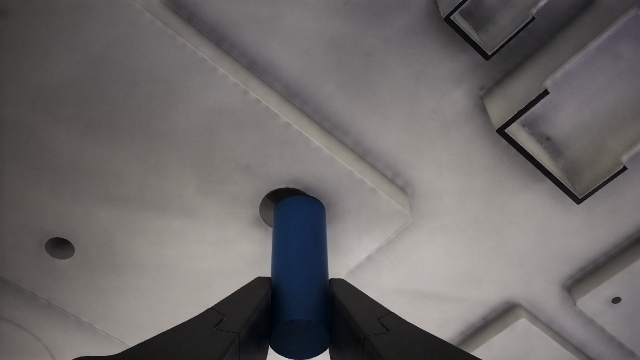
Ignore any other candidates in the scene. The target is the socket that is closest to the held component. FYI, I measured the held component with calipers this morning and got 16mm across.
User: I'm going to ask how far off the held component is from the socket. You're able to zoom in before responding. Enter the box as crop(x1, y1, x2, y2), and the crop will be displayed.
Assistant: crop(170, 90, 440, 360)
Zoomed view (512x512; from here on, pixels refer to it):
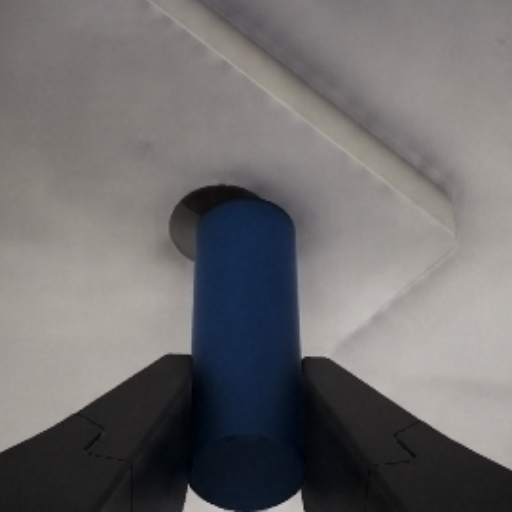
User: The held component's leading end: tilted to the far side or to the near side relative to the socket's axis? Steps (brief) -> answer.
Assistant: If it were straight, the held component would be seen about 37° from end-on
It's seen about 42° from end-on
Its tail end leans 42 - 37 = 5° to the far side, so its leading end points to the near side
Answer: Near side
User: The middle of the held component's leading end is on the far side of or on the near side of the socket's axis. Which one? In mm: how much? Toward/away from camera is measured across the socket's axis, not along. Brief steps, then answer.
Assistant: Leading end at (245, 233), socket at (222, 228)
Gap along the axis ≈ 1.6 mm
Pushed straight in, it lands at (245, 226)
Its miss has a component of 1.5 px to the near side
Scale that way ≈ 4.96 px/mm
Offset = 1.5 / 4.96 = 0.3 mm
Answer: Near side, 0.3 mm
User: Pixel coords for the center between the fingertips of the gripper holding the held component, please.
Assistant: (252, 377)
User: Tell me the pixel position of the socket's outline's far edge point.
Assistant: (222, 269)
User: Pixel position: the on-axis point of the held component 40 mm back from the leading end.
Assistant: (246, 426)
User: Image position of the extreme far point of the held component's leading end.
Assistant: (245, 269)
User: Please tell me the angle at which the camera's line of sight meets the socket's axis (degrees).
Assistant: 37°
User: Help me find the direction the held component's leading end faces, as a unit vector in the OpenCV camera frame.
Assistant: [-0.02, -0.63, 0.77]
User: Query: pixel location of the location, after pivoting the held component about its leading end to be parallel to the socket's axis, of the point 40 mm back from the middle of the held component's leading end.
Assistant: (246, 411)
